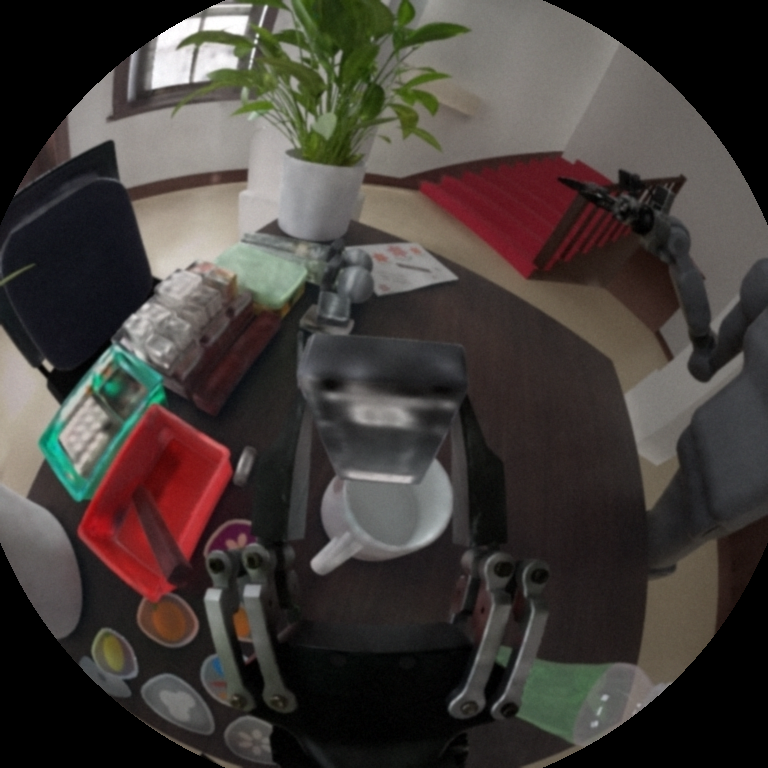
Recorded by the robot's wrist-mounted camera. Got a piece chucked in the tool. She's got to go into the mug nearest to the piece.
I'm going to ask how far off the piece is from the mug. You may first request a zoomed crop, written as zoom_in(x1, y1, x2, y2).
zoom_in(200, 250, 600, 650)
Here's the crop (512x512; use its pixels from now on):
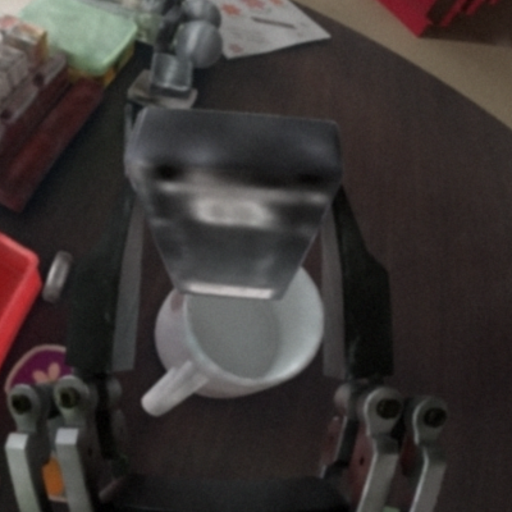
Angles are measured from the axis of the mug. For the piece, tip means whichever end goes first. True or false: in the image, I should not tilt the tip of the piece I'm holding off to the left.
False
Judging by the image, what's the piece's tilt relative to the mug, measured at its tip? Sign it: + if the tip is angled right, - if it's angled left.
16°
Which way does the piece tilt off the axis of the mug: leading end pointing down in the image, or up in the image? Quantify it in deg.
1° down
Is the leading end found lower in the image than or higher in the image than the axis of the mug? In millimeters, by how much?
11 mm higher
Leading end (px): [231, 283]
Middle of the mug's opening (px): [258, 311]
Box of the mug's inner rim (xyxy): [190, 248, 320, 380]
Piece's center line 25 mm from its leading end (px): [231, 266]
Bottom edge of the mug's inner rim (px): [259, 380]
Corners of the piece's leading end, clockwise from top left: [182, 262], [283, 270], [282, 303], [177, 294]
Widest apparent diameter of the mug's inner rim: 136 px
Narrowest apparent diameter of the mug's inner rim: 126 px
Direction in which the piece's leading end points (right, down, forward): [-0.02, 0.58, 0.82]
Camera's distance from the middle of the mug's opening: 20.6 cm
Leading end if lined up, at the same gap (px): [268, 305]
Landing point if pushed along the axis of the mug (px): [223, 291]
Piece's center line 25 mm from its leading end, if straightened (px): [246, 267]
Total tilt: 16°
